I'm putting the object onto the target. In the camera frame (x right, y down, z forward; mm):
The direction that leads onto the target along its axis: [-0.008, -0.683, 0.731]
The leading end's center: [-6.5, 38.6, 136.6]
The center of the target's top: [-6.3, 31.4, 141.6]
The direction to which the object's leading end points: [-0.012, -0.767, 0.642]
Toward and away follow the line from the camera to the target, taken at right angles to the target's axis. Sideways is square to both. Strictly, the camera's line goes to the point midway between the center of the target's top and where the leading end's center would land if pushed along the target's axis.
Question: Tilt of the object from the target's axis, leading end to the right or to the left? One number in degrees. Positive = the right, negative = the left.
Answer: -1

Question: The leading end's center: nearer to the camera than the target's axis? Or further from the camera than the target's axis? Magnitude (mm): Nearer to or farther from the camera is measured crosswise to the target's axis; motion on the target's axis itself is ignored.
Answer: 1.8 mm further

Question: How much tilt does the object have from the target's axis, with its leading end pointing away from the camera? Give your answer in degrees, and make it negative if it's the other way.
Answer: -7

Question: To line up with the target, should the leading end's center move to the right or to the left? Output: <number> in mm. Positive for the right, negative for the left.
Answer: 0.2
